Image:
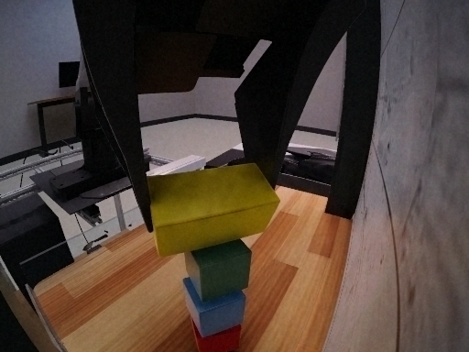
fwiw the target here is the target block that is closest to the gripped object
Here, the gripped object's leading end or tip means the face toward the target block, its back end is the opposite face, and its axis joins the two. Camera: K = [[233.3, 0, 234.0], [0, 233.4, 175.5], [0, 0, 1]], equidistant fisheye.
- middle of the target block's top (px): (215, 242)
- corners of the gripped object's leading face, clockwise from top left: (148, 213), (244, 195), (264, 232), (159, 258)
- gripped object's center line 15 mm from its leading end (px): (210, 207)
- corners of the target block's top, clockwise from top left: (182, 234), (227, 223), (252, 251), (200, 267)
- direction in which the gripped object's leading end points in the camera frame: [-0.20, 0.72, 0.67]
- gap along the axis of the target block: 6.9 mm
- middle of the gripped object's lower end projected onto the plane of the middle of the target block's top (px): (207, 233)
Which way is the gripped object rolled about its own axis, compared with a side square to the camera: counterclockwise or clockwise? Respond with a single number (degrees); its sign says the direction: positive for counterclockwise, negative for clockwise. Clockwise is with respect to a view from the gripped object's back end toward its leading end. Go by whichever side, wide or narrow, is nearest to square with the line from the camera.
28.3
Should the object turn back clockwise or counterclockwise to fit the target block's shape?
counterclockwise
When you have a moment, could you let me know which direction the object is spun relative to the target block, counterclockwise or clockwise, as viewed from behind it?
Clockwise
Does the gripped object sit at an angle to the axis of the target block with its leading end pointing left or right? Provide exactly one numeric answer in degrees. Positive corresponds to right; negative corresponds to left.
-7.6
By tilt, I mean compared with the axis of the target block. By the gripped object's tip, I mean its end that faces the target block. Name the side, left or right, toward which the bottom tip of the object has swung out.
left
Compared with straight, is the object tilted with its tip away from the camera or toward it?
It's tilted with its tip away from the camera.
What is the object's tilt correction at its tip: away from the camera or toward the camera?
The tip needs 22.4° toward the camera.
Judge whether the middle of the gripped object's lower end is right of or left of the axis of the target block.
left
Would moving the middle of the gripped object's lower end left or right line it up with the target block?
right
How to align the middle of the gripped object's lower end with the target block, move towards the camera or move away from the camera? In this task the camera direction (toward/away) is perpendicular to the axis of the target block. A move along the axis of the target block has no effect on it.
towards
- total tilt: 23.6°
